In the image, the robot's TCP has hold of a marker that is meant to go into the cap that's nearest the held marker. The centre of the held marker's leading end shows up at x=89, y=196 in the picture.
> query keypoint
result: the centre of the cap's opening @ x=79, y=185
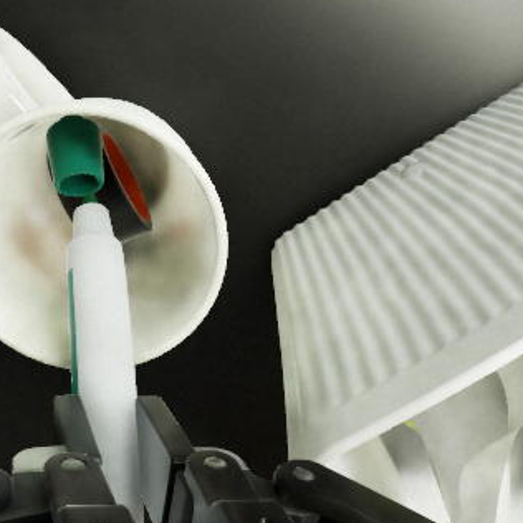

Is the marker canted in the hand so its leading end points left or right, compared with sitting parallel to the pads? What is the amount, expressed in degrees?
Right, 1°

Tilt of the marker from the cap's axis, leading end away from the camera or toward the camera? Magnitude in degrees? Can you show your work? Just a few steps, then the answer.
Leading end at x=89, y=196
50 mm back along its center line: x=100, y=330
If it were straight, that would be at x=100, y=339
The difference has a component of 7.2 px toward the camera
At about 1.14 px/mm, that's 7.2 / 1.14 = 6.3 mm
Its rear end leans asin(6.3 / 50) = 7° that way, so its leading end points away from the camera
Answer: Away, 7°

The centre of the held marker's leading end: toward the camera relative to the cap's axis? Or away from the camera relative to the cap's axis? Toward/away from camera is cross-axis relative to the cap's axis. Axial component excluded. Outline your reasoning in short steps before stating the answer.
Leading end at x=89, y=196, cap at x=79, y=185
Gap along the axis ≈ 6.7 mm
Pushed straight in, it lands at x=88, y=179
Its miss has a component of 5.2 px toward the camera
Scale that way ≈ 1.61 px/mm
Offset = 5.2 / 1.61 = 3.2 mm
Answer: Toward

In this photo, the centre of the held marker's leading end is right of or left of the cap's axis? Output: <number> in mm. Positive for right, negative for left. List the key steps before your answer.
Leading end at x=89, y=196, cap at x=79, y=185
Gap along the axis ≈ 6.7 mm
Pushed straight in, it lands at x=88, y=179
Its miss has a component of 9.3 px right
Scale that way ≈ 3.01 px/mm
Offset = 9.3 / 3.01 = 3.1 mm
Answer: 3.1
